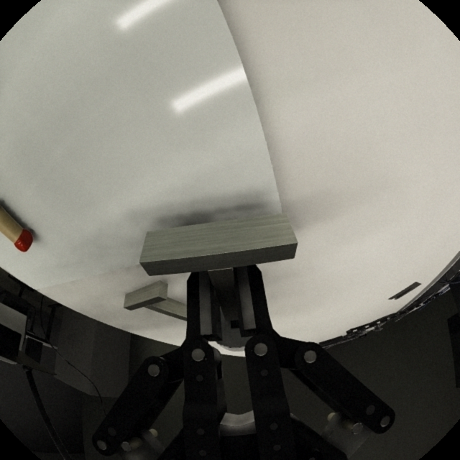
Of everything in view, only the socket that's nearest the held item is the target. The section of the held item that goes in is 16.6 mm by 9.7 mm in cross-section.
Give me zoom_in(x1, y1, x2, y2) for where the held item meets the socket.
zoom_in(190, 250, 290, 350)
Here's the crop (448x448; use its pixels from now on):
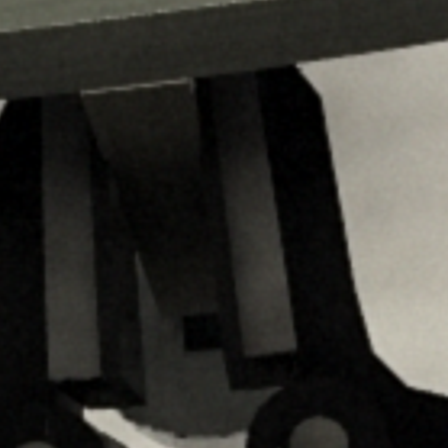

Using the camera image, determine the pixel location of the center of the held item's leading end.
(190, 263)

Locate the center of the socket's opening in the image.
(204, 299)

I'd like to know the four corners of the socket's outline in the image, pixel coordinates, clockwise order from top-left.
(168, 253), (232, 247), (241, 346), (174, 352)

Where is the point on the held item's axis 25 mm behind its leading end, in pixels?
(171, 186)

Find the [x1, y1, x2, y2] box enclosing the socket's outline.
[168, 247, 241, 352]

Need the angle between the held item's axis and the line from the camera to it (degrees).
23.1

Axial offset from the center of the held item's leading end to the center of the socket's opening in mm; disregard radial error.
22 mm

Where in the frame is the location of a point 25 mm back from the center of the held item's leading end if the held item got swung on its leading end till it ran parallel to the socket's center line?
(171, 201)

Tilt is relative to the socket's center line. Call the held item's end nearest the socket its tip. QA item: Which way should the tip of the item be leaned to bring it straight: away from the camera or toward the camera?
The tip should be leaned 4.5° away from the camera.

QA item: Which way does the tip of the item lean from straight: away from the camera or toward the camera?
The tip leans 4.5° toward the camera.

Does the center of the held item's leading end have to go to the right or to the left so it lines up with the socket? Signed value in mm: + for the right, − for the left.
0

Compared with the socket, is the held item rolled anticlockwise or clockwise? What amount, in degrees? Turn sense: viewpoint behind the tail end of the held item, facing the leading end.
1.6 degrees anticlockwise

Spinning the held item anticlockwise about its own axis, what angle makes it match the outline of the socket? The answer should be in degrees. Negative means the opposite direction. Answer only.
-1.6

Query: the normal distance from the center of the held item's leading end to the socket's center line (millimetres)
1
